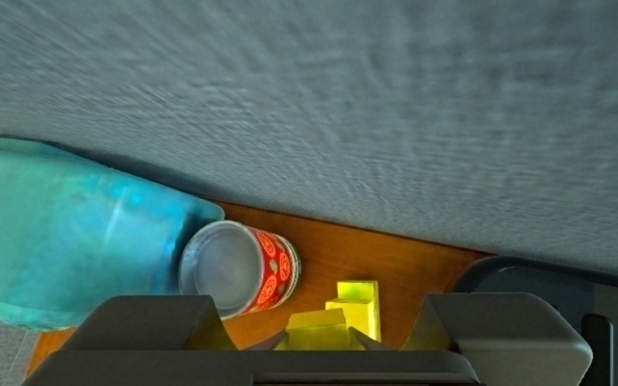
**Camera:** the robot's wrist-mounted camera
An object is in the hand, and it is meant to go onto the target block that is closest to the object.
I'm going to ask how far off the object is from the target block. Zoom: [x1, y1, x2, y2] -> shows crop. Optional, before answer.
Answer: [280, 246, 420, 386]
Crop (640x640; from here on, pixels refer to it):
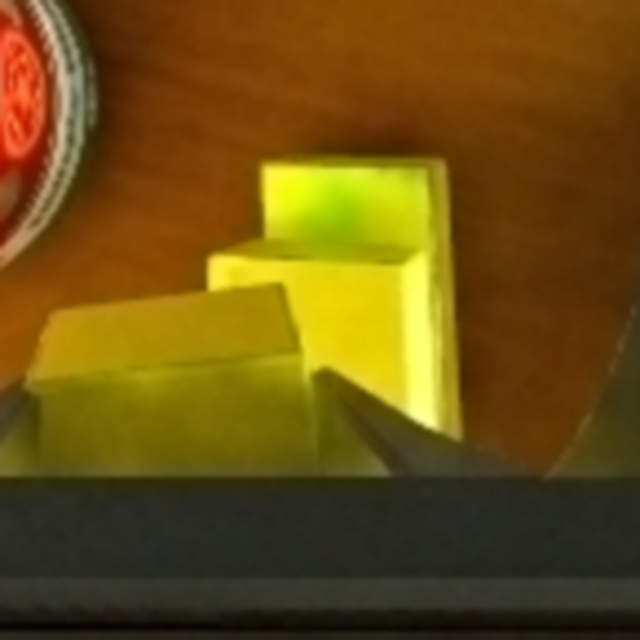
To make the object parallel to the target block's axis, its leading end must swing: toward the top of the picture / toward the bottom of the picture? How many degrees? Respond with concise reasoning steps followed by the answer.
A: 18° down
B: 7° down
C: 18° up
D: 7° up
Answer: Leading end at (182, 416)
10 mm back along its center line: (183, 447)
If it were straight, that would be at (159, 434)
The difference has a component of 11.7 px toward the bottom of the picture
At about 9.64 px/mm, that's 11.7 / 9.64 = 1.2 mm
Its back end leans asin(1.2 / 10) = 7° that way, so its leading end points toward the top of the picture
Final answer: B
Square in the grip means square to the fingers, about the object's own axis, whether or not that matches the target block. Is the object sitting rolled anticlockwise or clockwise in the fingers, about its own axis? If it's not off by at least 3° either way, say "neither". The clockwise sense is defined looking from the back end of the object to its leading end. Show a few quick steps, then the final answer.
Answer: Across its leading end, its midline runs from (61, 430) to (304, 402)
Square in the fingers, that would run from (60, 416) to (305, 416)
So it's rolled about 6° anticlockwise
Final answer: Anticlockwise
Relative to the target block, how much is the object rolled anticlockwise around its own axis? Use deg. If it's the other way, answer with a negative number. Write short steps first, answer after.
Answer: Across its leading end, its midline runs from (61, 430) to (304, 402)
Matched to the target block, that would run from (60, 417) to (305, 416)
So it's rolled about 6° anticlockwise
Final answer: 6
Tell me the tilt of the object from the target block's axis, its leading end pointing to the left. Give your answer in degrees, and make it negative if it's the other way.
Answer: 15
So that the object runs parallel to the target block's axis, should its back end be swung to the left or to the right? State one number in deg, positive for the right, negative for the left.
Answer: -15
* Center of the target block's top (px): (307, 375)
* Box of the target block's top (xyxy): [206, 253, 418, 508]
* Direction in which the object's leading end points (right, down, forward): [0.04, 0.15, 0.99]
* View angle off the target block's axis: 14°
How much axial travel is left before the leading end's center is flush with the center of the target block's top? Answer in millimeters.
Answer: Unclear from nearly end-on: roughly 18 to 40 mm. A look from the side would settle it.
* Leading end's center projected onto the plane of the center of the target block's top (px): (239, 373)
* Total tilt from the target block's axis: 17°
